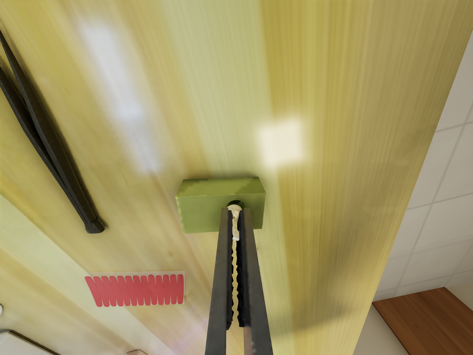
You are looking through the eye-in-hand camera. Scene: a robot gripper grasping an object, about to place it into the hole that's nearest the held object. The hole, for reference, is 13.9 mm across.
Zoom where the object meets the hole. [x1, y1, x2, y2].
[190, 160, 290, 260]
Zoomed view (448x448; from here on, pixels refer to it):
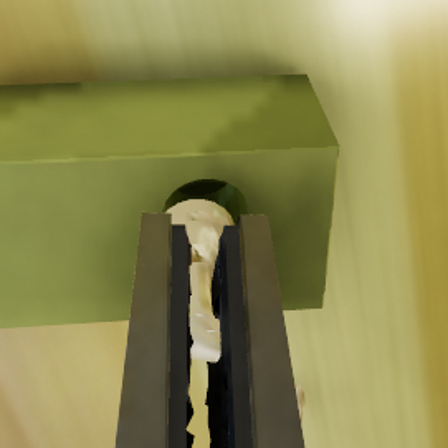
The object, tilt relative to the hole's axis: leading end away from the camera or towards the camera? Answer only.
Away
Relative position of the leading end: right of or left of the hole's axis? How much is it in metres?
Left, 0.0018 m
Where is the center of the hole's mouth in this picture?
(205, 215)
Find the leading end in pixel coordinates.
(196, 231)
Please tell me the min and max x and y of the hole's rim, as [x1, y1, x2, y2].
[162, 178, 248, 249]
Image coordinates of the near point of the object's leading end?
(192, 198)
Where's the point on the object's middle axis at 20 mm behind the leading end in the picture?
(202, 327)
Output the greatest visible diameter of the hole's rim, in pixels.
87 px
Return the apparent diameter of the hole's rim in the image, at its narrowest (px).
69 px
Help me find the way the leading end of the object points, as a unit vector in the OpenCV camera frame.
[-0.05, -0.43, 0.90]
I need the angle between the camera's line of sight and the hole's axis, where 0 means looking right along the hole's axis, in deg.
38°
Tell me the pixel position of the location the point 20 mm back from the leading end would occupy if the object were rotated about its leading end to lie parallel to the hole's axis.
(207, 330)
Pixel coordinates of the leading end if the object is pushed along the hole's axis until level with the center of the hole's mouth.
(194, 214)
